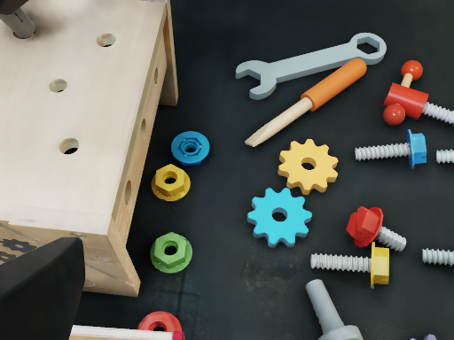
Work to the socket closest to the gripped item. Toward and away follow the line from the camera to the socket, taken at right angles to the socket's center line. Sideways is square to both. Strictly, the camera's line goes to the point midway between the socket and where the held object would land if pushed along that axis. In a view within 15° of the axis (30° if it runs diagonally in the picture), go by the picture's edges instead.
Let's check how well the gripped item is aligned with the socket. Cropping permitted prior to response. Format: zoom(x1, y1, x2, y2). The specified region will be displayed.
zoom(0, 0, 100, 100)
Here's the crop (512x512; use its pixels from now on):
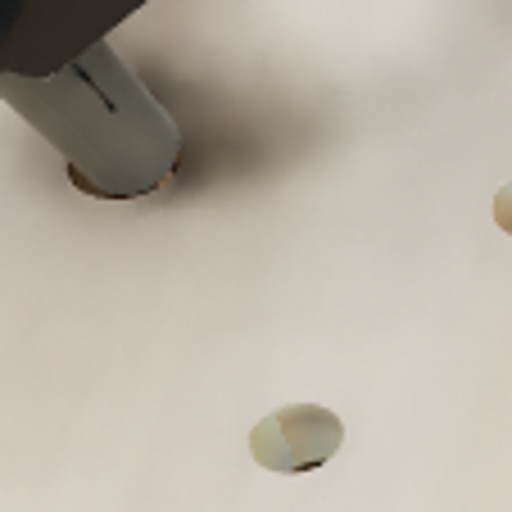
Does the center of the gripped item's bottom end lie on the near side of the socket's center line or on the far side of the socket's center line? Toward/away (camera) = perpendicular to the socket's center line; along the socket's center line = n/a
Near side
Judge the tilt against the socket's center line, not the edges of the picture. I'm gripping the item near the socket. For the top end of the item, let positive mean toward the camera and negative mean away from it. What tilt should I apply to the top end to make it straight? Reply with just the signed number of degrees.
-14
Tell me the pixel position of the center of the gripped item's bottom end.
(131, 150)
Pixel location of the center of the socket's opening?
(124, 159)
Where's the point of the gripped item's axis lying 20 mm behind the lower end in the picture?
(61, 76)
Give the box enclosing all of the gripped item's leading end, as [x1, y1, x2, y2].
[83, 104, 180, 196]
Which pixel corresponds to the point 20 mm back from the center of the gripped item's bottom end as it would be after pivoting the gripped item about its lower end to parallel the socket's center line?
(83, 36)
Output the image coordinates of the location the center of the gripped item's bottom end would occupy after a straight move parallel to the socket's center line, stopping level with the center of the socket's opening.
(142, 174)
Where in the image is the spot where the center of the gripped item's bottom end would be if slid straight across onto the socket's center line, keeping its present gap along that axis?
(114, 134)
